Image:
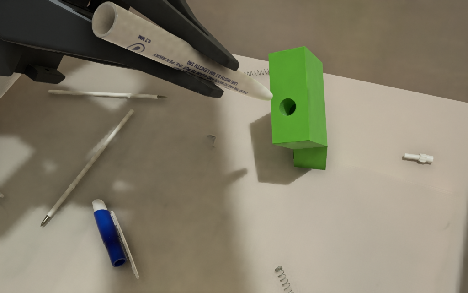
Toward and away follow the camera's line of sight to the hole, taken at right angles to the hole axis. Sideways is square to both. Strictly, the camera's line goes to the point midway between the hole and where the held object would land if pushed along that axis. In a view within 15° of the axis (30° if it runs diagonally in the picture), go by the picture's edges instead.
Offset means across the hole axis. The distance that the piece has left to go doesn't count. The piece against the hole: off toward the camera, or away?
away

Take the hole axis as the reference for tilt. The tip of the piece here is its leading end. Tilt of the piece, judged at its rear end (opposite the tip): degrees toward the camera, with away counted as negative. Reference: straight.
-3°
